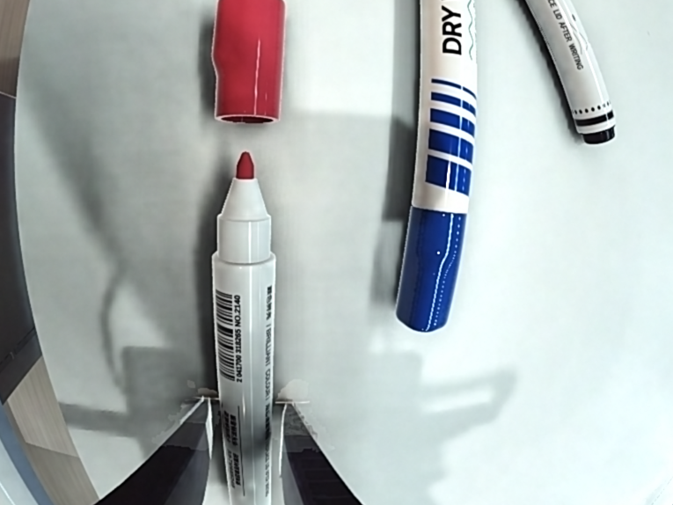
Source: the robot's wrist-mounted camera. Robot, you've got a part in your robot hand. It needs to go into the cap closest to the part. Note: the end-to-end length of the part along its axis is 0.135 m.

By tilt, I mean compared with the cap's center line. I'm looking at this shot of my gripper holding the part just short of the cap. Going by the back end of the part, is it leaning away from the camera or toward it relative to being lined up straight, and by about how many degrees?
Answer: Away from the camera, 3°
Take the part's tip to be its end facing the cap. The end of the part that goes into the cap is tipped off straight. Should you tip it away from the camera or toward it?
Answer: away
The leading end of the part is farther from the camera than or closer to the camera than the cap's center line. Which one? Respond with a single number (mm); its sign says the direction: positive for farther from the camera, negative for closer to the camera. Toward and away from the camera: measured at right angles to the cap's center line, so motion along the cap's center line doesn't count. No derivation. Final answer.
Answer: -4.7
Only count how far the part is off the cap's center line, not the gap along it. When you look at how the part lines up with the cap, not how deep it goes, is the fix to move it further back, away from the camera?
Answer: Yes
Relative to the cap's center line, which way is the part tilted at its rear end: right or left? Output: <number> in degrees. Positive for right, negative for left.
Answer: 1
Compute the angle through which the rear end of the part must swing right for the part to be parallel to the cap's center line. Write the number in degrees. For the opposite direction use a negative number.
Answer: -1
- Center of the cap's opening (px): (247, 119)
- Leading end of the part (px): (245, 151)
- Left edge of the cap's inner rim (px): (220, 118)
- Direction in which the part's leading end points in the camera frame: [0.04, -0.96, -0.27]
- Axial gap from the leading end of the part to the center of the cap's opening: 7.7 mm
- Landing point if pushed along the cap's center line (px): (247, 116)
